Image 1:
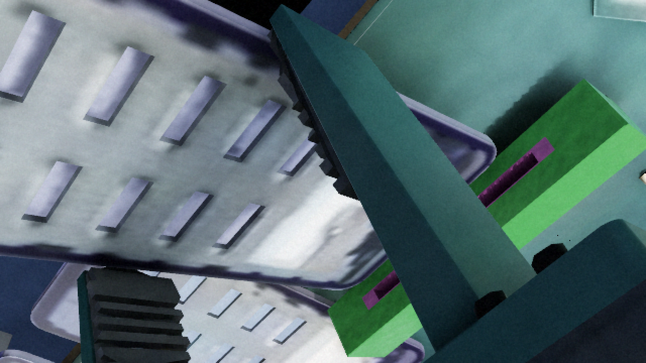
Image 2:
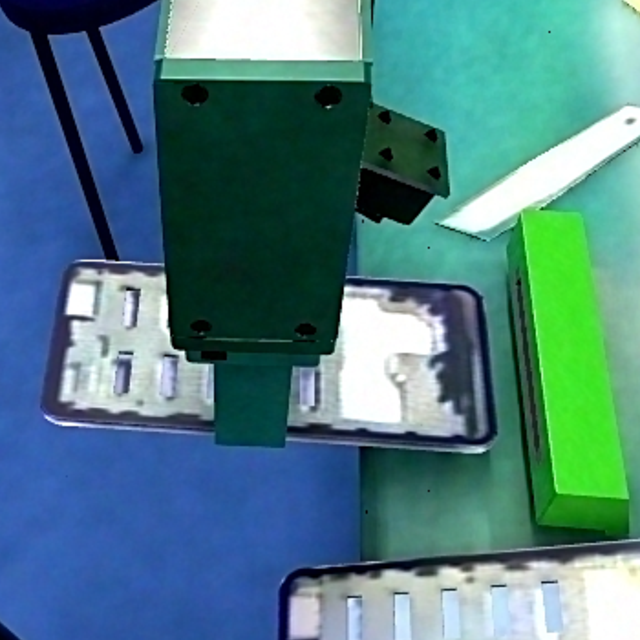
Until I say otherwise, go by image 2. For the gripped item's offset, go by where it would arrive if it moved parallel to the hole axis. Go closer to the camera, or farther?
Closer.
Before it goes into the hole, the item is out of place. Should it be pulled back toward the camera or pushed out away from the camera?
Pulled back
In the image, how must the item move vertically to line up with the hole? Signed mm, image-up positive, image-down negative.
+2.8 mm
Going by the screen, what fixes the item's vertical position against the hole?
Bring it higher
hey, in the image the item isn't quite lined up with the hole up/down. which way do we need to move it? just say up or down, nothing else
up
